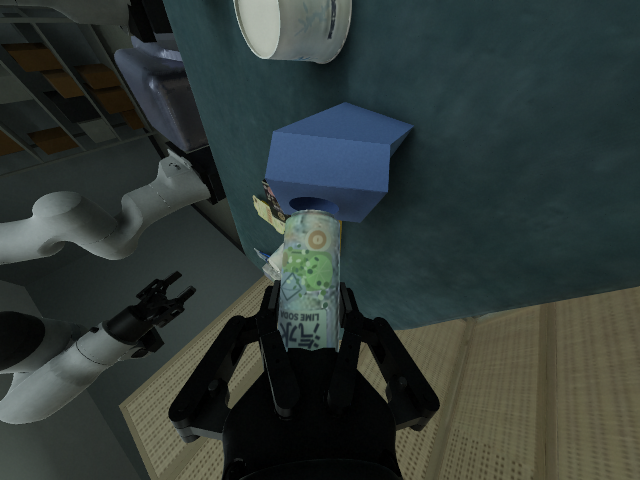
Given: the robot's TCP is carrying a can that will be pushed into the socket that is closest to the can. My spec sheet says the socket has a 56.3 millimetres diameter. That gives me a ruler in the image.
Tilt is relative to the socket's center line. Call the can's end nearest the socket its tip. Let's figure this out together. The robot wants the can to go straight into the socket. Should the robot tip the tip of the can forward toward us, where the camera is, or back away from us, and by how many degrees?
Forward toward us, 2 degrees.
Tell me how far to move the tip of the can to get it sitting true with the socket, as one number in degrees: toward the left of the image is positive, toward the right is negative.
-4°
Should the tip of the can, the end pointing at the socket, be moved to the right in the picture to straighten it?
Yes
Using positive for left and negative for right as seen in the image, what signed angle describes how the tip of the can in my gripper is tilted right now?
4°
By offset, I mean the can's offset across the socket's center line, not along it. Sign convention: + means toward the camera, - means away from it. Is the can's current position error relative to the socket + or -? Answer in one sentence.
The error is +.
